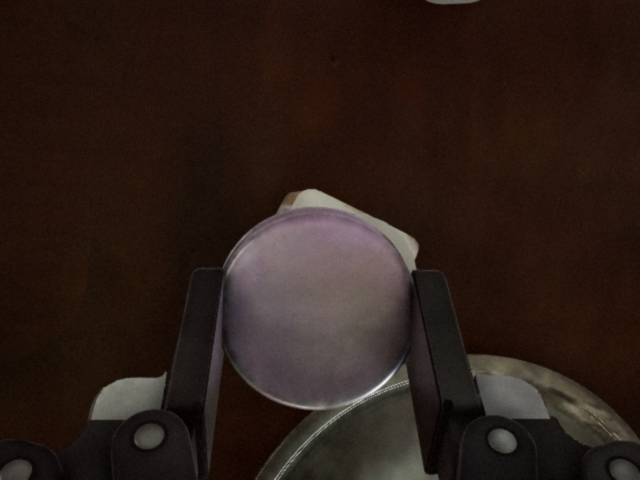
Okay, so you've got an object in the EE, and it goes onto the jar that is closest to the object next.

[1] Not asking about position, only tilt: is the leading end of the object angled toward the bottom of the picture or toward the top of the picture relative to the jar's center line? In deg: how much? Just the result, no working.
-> up, 5.3 deg
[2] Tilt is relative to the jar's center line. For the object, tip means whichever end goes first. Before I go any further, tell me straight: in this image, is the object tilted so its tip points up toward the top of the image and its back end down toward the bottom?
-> Yes
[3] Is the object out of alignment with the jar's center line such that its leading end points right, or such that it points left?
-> right
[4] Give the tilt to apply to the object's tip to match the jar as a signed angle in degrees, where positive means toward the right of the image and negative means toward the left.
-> -3.3°
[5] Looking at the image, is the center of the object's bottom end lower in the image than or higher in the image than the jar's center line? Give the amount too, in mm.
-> lower, 0.9 mm
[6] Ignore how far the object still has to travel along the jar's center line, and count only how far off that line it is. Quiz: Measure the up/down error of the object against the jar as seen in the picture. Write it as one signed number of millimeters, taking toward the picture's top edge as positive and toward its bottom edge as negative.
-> -0.9 mm
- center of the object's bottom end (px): (315,303)
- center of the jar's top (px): (350,281)
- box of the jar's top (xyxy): [282, 213, 417, 349]
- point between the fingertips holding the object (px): (316,296)
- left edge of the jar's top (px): (281,282)
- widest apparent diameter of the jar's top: 138 px
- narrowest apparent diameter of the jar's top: 133 px
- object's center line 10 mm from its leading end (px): (318,315)
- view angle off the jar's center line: 11.9 deg
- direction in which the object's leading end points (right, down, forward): [-0.07, -0.14, 0.99]
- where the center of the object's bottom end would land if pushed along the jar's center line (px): (300,285)
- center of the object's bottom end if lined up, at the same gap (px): (376,298)
